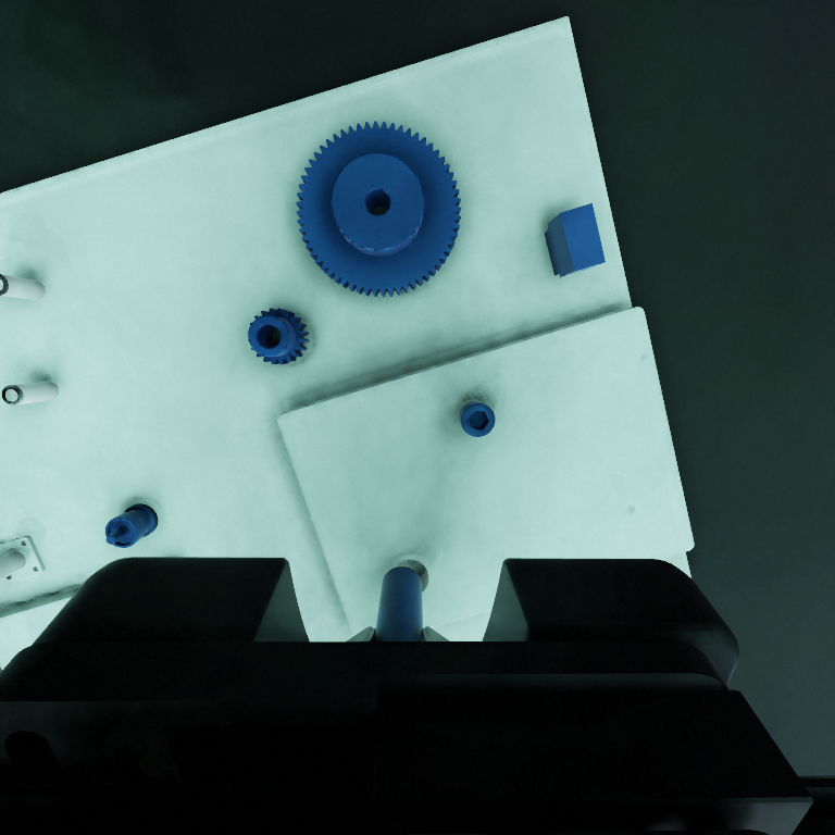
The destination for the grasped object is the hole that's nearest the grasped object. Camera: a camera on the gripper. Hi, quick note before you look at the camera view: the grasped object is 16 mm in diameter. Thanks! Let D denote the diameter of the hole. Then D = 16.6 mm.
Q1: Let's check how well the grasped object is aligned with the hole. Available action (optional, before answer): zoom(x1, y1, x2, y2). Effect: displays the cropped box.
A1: zoom(310, 520, 480, 690)
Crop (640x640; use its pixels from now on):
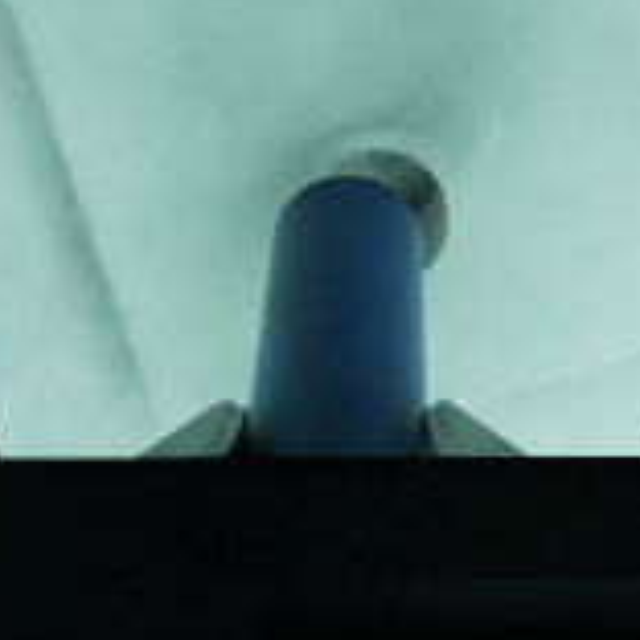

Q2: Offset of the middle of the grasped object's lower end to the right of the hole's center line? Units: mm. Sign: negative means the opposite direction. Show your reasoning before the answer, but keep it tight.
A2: Leading end at (347, 244), hole at (372, 220)
Gap along the axis ≈ 9.0 mm
Pushed straight in, it lands at (347, 203)
Its miss has a component of 24.9 px left
Scale that way ≈ 9.01 px/mm
Offset = 24.9 / 9.01 = 2.8 mm
Answer: -2.8

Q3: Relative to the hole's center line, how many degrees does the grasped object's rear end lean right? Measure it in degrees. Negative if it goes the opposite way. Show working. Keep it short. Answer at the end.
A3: Leading end at (347, 244)
30 mm back along its center line: (338, 412)
If it were straight, that would be at (346, 413)
The difference has a component of 8.5 px left
At about 11.23 px/mm, that's 8.5 / 11.23 = 0.8 mm
Its rear end leans asin(0.8 / 30) = 2° that way, so its leading end points right
Answer: -2

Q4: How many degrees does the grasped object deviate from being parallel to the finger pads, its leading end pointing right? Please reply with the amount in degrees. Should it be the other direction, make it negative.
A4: +1

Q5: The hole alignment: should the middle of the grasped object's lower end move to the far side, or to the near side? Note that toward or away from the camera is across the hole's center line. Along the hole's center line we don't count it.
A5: Far side

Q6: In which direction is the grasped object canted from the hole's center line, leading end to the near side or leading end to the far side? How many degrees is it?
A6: 0°

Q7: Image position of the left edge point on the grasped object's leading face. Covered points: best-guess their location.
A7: (272, 244)

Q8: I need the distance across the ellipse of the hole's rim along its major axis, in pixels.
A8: 151

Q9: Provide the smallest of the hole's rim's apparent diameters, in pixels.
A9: 139

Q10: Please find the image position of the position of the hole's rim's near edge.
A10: (372, 149)
